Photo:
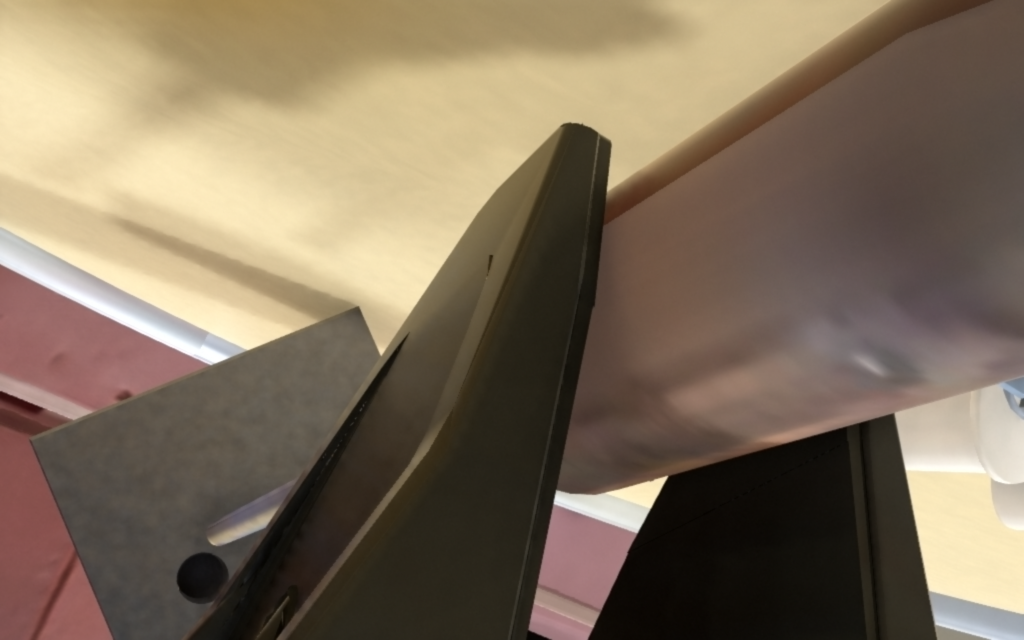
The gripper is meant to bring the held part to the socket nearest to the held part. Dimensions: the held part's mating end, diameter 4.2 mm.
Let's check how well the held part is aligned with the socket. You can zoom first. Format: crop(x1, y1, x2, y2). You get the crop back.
crop(130, 400, 340, 610)
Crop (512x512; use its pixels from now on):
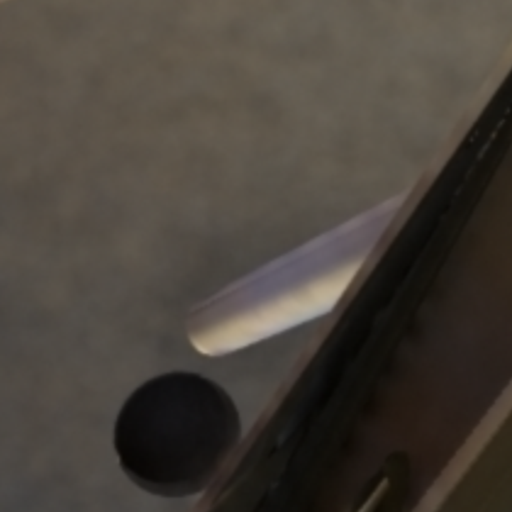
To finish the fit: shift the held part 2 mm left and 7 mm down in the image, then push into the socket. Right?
No. Tilt the held part's back end 12° left and 7° down in the image, pivoting on its leading end. Then make that move, and slide it straight in.
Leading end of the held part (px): (216, 324)
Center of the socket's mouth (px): (177, 434)
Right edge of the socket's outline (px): (241, 433)
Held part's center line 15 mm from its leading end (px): (282, 294)
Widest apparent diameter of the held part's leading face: 62 px
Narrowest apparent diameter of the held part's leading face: 60 px
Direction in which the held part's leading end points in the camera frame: [-0.48, 0.28, 0.83]
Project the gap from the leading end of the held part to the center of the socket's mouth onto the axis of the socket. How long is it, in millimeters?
Unclear when looking along the axis: about 0 to 21 mm. A look from the side would help.
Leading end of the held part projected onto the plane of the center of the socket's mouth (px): (207, 326)
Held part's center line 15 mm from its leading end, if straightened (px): (227, 323)
